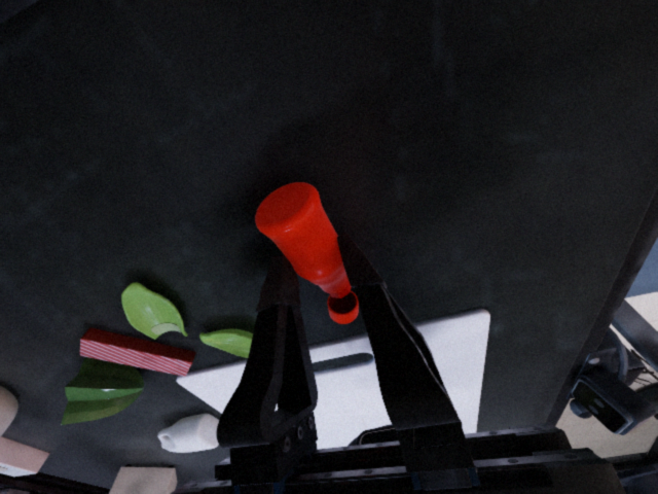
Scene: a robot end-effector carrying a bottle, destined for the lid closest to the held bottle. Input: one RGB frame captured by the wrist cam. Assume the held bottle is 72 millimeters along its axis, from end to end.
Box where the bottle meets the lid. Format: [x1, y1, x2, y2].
[280, 220, 420, 360]
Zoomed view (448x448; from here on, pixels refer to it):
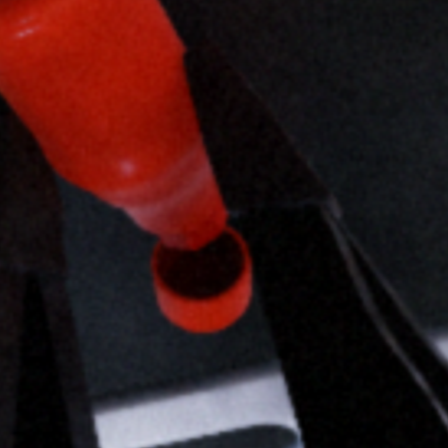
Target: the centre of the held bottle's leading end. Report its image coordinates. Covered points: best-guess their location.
(192, 214)
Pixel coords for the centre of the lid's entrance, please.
(200, 259)
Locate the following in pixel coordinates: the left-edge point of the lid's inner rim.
(157, 264)
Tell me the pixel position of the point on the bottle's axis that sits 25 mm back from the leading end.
(143, 141)
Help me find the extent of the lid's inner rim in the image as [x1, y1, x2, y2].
[158, 224, 242, 297]
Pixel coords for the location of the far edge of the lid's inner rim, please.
(196, 224)
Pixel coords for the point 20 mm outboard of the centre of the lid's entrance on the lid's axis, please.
(193, 198)
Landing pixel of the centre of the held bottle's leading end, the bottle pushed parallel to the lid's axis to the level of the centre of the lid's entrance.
(196, 253)
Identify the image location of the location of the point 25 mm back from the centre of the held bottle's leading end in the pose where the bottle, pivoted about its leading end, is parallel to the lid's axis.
(182, 127)
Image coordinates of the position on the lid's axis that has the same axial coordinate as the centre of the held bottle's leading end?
(195, 220)
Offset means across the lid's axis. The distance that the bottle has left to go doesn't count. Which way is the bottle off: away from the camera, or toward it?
away
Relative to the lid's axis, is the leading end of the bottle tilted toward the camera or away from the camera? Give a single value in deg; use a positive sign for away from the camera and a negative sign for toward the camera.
3.1
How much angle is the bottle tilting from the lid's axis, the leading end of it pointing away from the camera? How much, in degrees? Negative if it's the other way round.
3.1
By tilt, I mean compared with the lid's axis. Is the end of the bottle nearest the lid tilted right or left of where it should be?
right
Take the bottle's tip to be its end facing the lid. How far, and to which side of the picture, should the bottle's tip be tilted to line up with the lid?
16.2° to the left
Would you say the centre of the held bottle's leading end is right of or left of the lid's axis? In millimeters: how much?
1 mm left
